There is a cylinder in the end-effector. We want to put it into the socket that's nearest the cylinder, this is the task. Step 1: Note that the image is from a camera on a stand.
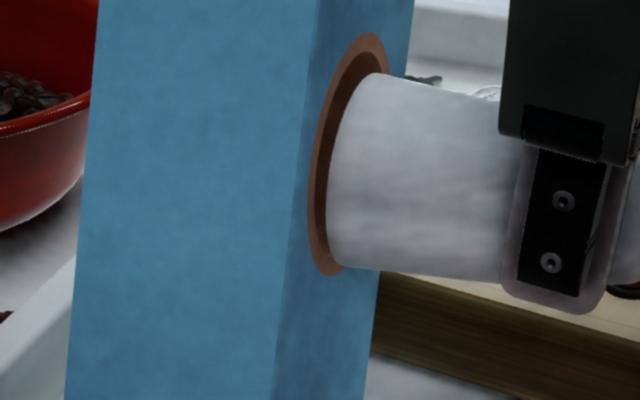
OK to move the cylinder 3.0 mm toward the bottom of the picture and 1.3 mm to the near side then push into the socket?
Not yet. That move goes the wrong way. Move the cylinder 3.0 mm toward the top of the picture and 1.3 mm to the near side. Then slide it straight in.
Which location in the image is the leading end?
[359, 169]
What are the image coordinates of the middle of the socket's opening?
[351, 154]
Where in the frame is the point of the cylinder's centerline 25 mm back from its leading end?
[463, 187]
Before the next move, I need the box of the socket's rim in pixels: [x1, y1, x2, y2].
[314, 51, 385, 256]
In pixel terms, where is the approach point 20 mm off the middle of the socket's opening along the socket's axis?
[434, 169]
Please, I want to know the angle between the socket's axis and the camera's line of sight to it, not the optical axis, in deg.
72.9
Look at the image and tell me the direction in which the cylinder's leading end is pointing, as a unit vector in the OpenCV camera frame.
[-0.93, -0.17, 0.32]
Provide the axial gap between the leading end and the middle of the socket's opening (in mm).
2.2
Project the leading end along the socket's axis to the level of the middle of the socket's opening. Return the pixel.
[350, 167]
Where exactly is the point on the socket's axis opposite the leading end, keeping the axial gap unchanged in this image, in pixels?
[360, 156]
